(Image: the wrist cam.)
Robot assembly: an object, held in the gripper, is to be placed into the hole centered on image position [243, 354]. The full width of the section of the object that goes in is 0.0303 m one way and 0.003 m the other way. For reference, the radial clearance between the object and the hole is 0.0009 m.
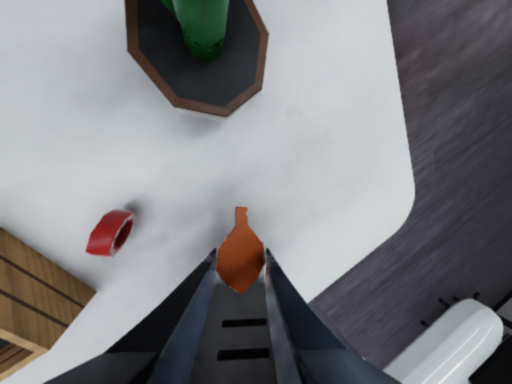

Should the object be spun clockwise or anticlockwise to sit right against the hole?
clockwise

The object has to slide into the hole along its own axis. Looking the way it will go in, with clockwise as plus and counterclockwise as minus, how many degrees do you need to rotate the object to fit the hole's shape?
+16.9°

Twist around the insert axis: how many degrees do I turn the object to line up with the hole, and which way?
16.9°, clockwise

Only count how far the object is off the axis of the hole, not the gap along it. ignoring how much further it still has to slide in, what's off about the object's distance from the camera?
it's too far

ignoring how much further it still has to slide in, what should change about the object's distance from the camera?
make it closer

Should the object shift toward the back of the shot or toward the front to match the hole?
Toward the front

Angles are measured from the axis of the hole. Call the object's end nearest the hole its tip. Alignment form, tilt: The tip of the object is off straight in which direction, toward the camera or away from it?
The tip is off straight by 14.1° toward the camera.

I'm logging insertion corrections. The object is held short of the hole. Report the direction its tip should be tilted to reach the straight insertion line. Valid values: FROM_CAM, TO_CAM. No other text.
FROM_CAM

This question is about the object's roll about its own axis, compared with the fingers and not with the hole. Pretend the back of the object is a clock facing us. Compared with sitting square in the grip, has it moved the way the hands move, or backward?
It has moved backward, 17.6°.

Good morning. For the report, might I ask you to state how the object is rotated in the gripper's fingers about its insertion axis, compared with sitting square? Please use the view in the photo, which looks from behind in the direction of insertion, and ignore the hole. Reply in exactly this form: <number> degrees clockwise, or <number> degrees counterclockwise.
17.6 degrees counterclockwise

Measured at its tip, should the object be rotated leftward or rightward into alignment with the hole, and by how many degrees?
Rightward, 2.0°

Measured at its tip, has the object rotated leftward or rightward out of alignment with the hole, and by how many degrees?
Leftward, 2.0°

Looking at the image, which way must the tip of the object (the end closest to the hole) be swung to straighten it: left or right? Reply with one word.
right
